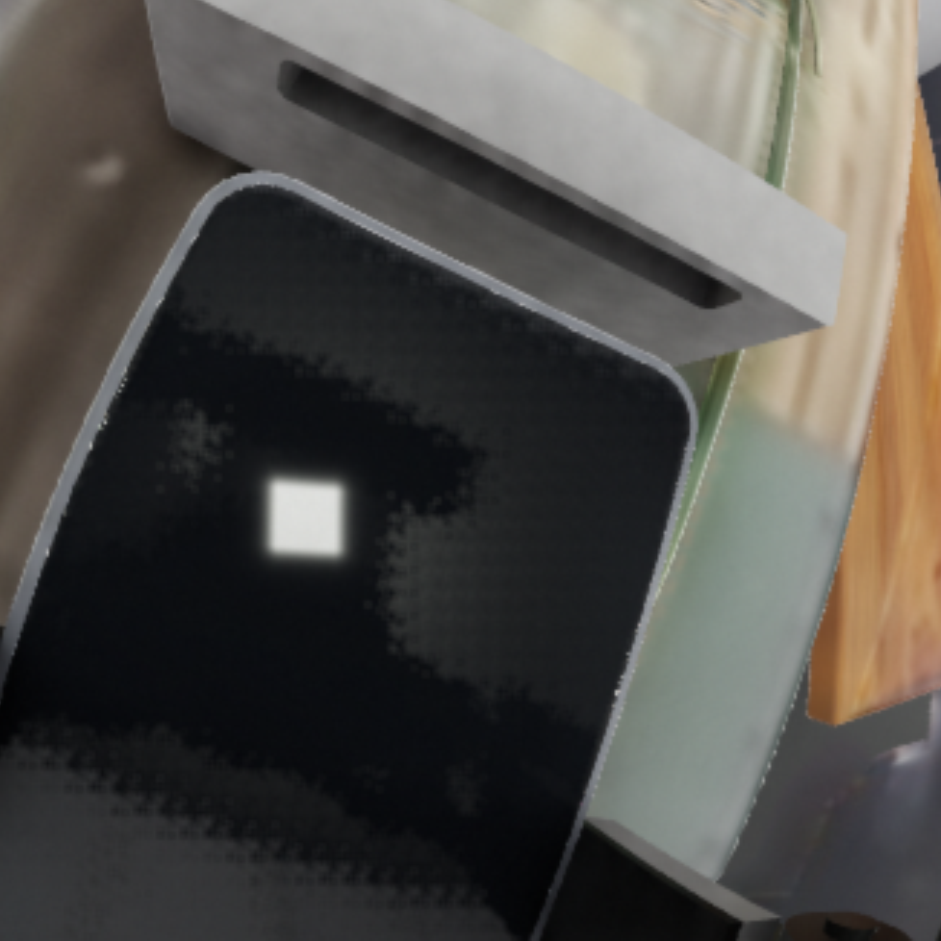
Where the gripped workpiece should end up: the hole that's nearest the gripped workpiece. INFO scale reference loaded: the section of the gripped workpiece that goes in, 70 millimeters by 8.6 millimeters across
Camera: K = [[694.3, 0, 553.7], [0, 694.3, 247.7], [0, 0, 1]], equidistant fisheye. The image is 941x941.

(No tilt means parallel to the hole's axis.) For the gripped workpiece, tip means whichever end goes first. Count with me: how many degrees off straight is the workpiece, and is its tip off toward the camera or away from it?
4 degrees, away from the camera.
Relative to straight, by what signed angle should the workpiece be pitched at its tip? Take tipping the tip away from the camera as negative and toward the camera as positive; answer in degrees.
+4°
